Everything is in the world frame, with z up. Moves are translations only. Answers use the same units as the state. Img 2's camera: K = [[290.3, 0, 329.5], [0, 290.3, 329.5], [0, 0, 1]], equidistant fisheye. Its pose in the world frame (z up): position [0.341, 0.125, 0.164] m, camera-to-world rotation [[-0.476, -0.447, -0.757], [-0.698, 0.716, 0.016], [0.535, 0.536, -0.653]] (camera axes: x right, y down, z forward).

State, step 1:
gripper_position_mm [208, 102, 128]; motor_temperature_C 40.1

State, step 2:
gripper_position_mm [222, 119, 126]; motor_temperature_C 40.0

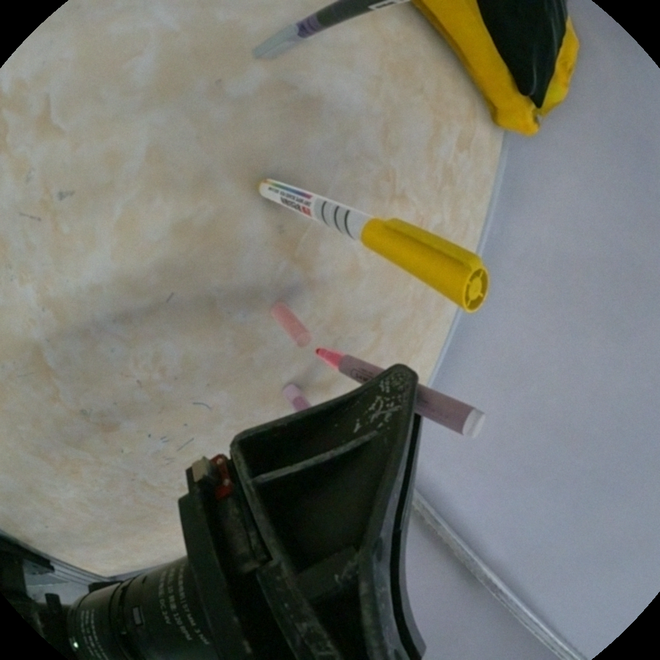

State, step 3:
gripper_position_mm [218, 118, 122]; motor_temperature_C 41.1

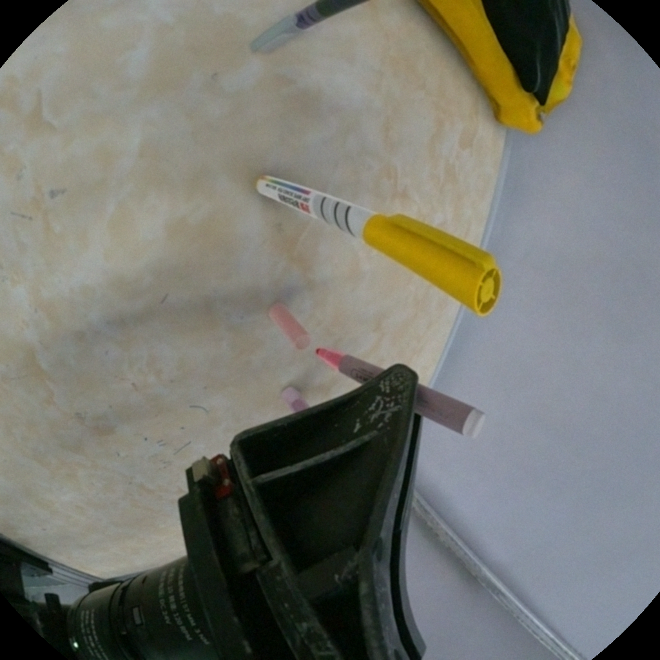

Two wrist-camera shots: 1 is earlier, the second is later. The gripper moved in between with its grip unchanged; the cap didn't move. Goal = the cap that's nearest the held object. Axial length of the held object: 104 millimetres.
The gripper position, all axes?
[218, 118, 122]

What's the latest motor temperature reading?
41.1 C

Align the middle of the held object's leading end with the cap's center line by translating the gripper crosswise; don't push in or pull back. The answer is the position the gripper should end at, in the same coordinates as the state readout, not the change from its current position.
[219, 121, 122]

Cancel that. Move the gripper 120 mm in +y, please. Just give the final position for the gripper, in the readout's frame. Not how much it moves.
[218, 238, 122]

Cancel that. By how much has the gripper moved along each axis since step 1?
[10, 16, -6]
